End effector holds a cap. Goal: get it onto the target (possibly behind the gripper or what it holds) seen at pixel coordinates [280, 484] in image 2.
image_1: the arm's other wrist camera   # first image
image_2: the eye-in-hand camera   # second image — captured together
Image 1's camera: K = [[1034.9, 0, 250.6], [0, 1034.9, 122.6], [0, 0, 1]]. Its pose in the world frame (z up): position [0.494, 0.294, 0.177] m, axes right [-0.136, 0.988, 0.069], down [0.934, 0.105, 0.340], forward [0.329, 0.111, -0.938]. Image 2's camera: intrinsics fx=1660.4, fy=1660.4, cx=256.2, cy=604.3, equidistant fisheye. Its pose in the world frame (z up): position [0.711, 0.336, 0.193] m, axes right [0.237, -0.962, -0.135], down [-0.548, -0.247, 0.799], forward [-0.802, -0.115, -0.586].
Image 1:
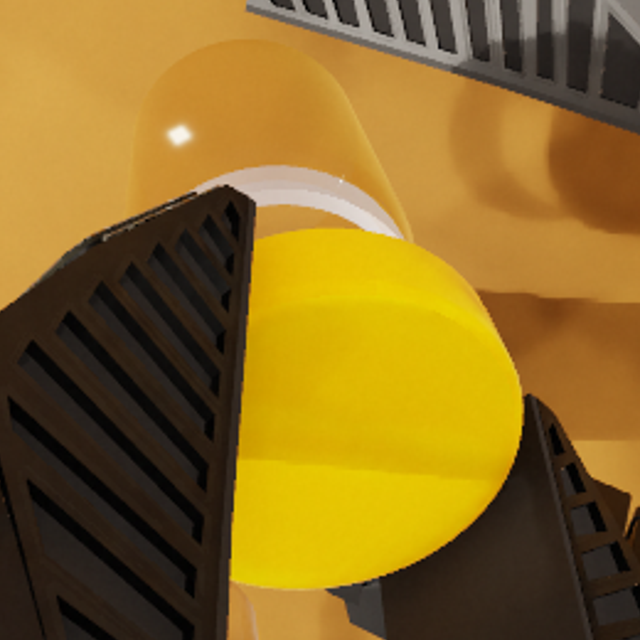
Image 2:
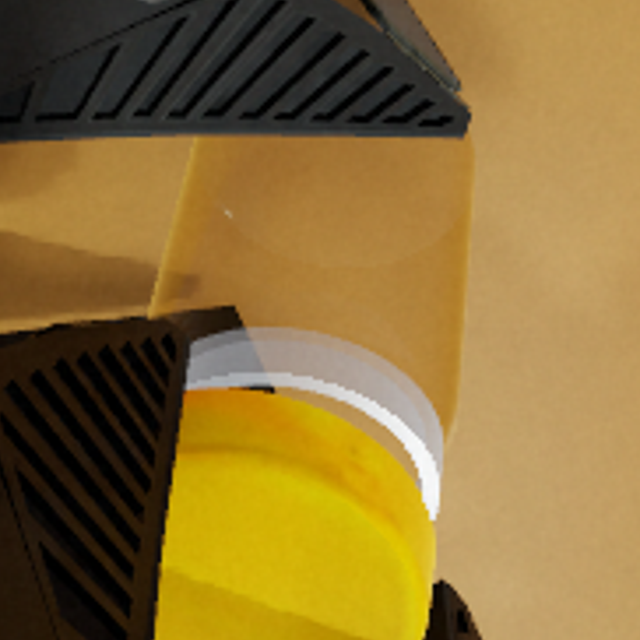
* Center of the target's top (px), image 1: [277, 328]
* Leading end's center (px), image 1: [310, 381]
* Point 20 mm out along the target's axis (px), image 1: [294, 427]
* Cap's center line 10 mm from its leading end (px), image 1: [325, 442]
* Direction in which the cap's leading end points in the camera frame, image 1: [-0.11, -0.45, 0.89]
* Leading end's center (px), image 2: [246, 529]
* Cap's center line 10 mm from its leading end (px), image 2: [231, 591]
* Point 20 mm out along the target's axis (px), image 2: [258, 618]
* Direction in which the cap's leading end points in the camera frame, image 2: [0.16, -0.72, 0.68]
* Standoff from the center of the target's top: 9.1 mm
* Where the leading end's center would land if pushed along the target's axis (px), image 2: [257, 470]
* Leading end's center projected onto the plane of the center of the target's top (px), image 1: [301, 340]

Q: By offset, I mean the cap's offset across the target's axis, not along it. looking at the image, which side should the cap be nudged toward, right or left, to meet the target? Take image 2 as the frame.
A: right

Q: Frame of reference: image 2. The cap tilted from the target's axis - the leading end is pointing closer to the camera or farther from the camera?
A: Farther

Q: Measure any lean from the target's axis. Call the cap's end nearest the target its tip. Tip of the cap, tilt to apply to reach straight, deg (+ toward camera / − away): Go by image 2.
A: 7°

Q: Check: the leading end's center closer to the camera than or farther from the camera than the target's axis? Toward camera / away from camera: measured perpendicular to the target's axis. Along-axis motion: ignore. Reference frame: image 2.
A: Closer

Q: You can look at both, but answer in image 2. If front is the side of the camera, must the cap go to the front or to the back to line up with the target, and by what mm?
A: To the back, 1.7 mm.

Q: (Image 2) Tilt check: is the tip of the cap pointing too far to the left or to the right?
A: right

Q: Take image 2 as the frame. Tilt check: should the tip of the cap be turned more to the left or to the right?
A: left
